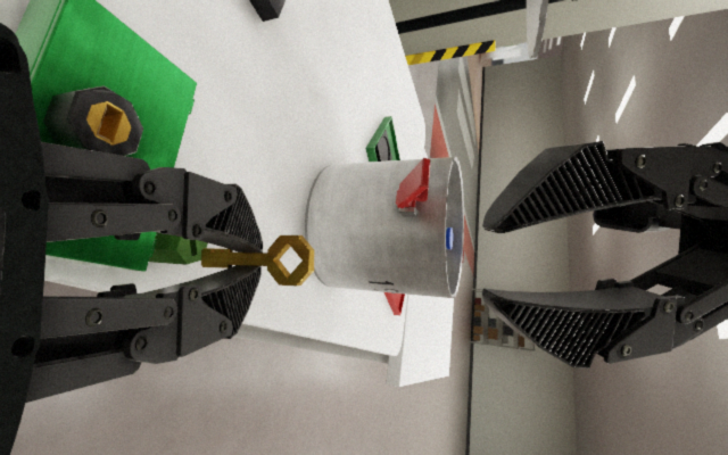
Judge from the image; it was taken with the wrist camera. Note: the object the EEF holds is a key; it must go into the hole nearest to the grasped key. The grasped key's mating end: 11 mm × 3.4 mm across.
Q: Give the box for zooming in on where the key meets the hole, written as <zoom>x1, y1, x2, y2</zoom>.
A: <zoom>160, 190, 280, 310</zoom>
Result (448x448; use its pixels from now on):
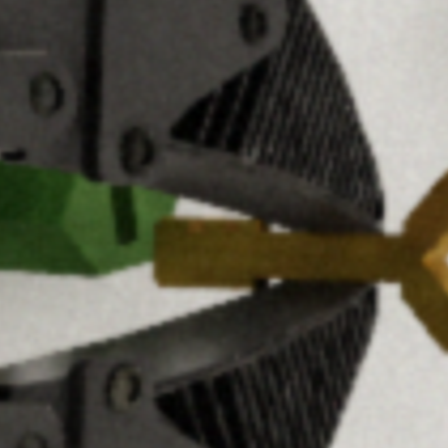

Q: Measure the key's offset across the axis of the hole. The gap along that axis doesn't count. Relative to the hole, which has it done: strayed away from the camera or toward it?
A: away

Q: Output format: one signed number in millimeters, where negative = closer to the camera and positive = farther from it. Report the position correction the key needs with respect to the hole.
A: -3

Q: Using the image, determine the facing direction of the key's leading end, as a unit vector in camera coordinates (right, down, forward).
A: [-0.92, 0.01, 0.38]

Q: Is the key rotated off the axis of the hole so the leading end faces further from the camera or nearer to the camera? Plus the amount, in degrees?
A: 1° further

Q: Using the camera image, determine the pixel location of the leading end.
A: (156, 251)

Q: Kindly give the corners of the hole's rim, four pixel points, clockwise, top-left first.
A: (108, 173), (129, 169), (139, 240), (117, 246)

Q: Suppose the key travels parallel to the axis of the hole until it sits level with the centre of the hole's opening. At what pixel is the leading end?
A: (134, 249)

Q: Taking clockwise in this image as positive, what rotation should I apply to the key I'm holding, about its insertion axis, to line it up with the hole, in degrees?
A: -13°

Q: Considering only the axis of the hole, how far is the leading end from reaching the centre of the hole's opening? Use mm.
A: 5 mm

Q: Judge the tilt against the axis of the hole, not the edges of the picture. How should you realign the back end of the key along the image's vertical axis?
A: Tilt it down

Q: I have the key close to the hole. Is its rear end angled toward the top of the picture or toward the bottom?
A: Top

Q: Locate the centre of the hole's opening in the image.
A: (123, 207)
